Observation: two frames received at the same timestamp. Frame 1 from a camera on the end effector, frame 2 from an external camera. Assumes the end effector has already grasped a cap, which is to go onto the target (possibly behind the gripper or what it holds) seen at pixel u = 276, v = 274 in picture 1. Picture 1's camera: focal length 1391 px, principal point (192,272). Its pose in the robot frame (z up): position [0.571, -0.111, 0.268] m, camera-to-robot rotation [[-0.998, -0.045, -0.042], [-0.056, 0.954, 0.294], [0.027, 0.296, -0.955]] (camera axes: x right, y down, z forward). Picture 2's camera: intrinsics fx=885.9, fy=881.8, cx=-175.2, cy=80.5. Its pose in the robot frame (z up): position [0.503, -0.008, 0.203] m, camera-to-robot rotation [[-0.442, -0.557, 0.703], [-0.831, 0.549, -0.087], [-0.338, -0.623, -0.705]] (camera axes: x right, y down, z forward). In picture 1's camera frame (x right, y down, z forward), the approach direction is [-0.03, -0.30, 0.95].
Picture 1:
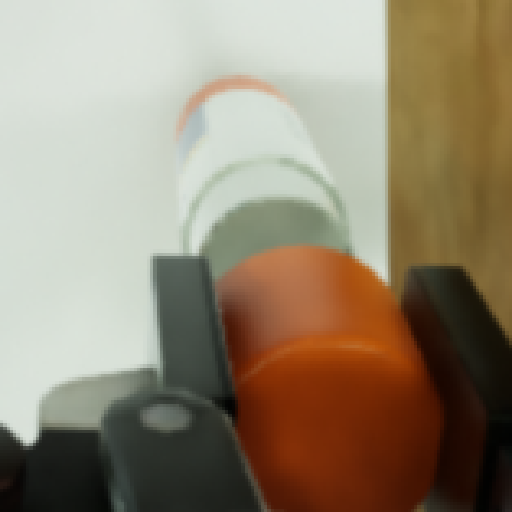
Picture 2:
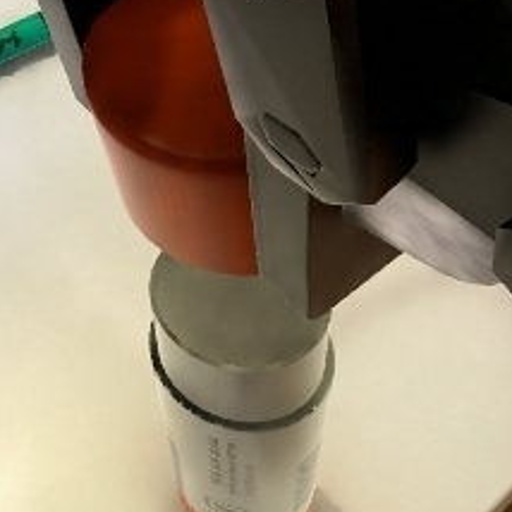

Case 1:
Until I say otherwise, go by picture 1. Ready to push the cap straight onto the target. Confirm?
No. Swing the cap's back end 6° toward the viewer, pivoting on its leading end. Then guide it straight on.
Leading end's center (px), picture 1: (296,346)
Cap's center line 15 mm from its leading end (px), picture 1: (313,405)
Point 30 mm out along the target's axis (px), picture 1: (296,345)
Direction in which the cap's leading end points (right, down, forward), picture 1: [-0.06, -0.40, 0.92]
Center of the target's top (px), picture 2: (237,291)
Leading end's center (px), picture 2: (236,167)
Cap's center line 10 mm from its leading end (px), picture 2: (230,125)
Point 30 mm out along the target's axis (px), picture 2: (234,179)
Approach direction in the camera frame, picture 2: [0.34, 0.62, 0.71]
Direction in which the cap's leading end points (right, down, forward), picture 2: [0.41, 0.54, 0.74]
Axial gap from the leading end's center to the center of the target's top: 31.9 mm
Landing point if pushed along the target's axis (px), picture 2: (238,289)
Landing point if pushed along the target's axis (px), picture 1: (275,271)
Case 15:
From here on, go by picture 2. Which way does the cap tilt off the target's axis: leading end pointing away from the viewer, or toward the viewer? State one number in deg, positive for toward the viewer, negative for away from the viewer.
-6
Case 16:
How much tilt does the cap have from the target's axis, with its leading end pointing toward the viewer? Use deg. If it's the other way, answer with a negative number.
-6
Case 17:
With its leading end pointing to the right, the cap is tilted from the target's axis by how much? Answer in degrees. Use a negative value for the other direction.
+3
